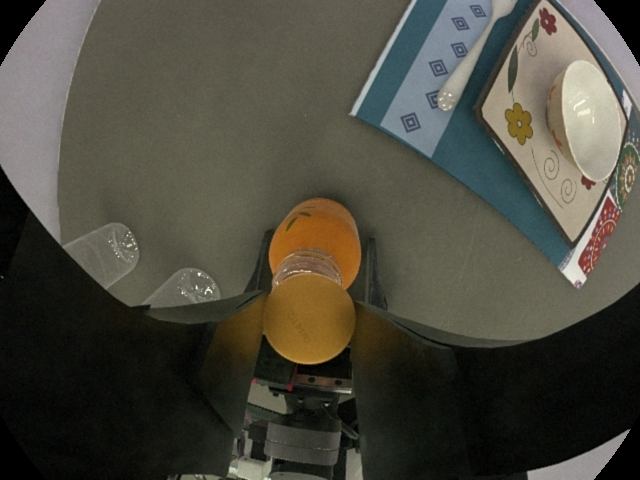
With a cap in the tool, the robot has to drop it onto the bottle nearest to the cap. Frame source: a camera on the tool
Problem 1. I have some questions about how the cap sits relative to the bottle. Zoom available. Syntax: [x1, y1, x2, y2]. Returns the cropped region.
[220, 210, 390, 380]
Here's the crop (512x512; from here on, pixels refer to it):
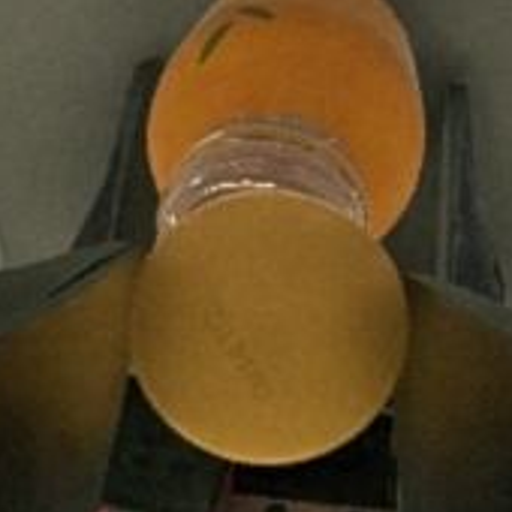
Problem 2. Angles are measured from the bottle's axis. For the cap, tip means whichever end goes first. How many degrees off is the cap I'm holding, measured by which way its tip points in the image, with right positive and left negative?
-3.5°
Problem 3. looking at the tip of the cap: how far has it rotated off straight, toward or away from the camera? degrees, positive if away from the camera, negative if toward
+27.8°
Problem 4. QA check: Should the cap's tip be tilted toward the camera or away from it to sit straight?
The tip should be tilted 27.8° toward the camera.
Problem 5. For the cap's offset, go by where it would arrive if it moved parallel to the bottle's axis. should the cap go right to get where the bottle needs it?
no
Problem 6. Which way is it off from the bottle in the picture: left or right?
Right
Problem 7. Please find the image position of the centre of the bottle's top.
(253, 270)
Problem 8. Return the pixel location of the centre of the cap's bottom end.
(266, 318)
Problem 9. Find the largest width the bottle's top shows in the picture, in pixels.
203 px
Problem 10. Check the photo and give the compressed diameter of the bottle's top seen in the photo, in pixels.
164 px
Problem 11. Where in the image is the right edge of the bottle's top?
(353, 291)
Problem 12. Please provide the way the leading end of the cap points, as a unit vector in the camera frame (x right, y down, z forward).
[-0.08, 0.10, 0.99]
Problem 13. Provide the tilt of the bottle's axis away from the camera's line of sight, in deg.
35.0°
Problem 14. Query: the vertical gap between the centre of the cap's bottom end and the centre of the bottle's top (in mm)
13.5 mm
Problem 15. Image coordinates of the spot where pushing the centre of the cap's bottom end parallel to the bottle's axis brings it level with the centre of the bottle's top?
(276, 270)
